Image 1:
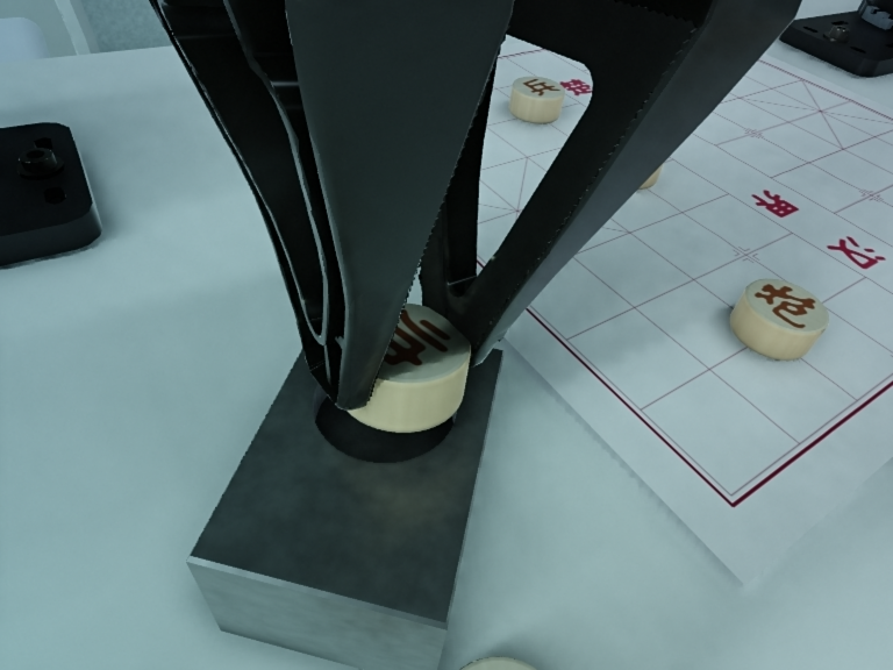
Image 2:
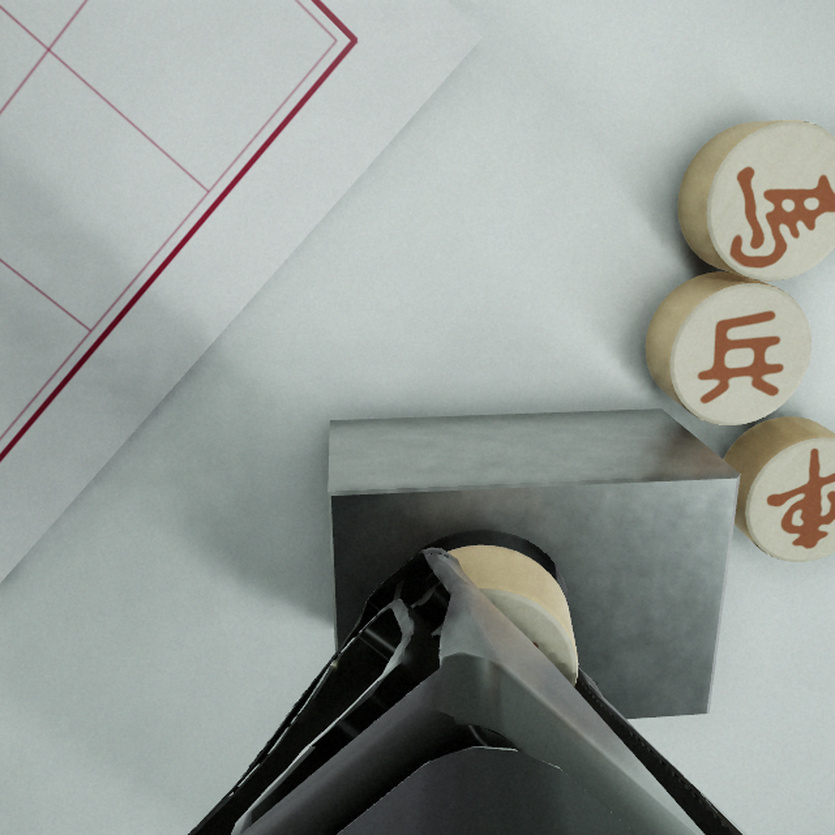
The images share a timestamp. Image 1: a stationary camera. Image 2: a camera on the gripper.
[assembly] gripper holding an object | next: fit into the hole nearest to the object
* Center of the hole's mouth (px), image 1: (385, 401)
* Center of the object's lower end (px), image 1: (400, 389)
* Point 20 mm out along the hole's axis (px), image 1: (387, 331)
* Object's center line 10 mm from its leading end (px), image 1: (403, 349)
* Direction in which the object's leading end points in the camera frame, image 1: [-0.11, 0.80, 0.59]
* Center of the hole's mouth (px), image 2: (475, 615)
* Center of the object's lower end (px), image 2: (483, 617)
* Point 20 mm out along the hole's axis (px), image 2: (500, 700)
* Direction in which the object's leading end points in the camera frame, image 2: [0.07, -0.33, 0.94]
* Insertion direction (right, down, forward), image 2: [-0.09, -0.32, 0.94]
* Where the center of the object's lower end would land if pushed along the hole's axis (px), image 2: (477, 599)
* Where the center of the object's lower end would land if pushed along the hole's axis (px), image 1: (399, 405)
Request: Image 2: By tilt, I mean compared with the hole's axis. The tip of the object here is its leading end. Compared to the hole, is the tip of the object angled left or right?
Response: Right.
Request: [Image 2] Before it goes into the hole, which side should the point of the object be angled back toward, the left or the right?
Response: It should be angled back toward the left.
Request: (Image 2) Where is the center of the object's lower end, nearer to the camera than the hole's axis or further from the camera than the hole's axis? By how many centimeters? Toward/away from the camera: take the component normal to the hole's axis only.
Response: Nearer, 0.27 cm
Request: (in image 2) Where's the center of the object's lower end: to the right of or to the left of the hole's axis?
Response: Right
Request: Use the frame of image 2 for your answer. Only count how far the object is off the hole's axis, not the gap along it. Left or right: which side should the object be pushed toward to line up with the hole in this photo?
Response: left
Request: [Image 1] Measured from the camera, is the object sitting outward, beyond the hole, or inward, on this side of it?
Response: Inward
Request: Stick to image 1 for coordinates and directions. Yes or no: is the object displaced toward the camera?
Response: Yes
